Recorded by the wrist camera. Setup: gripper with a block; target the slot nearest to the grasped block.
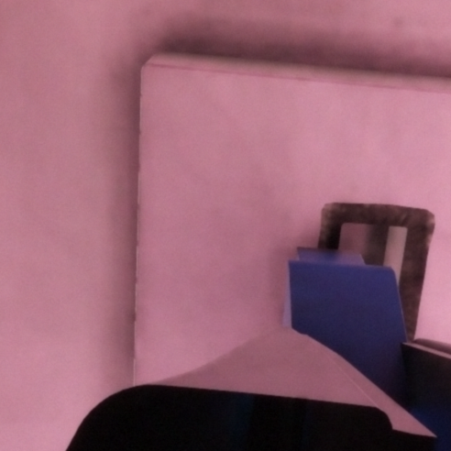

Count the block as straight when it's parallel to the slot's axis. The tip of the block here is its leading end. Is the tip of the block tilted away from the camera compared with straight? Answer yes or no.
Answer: yes
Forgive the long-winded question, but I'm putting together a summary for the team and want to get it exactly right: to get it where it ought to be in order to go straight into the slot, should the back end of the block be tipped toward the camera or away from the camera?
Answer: Away
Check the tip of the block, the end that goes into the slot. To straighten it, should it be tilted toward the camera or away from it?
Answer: Toward the camera
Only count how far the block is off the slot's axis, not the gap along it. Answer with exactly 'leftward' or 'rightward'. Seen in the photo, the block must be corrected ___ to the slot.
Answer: rightward
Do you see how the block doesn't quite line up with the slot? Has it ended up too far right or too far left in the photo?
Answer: It's ended up too far left.
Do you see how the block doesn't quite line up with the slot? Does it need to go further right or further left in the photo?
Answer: It needs to go further right.
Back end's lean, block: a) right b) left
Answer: a
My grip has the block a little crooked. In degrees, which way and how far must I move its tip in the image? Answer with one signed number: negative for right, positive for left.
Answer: -2°
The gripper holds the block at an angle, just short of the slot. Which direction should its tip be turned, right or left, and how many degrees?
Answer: Right, 2 degrees
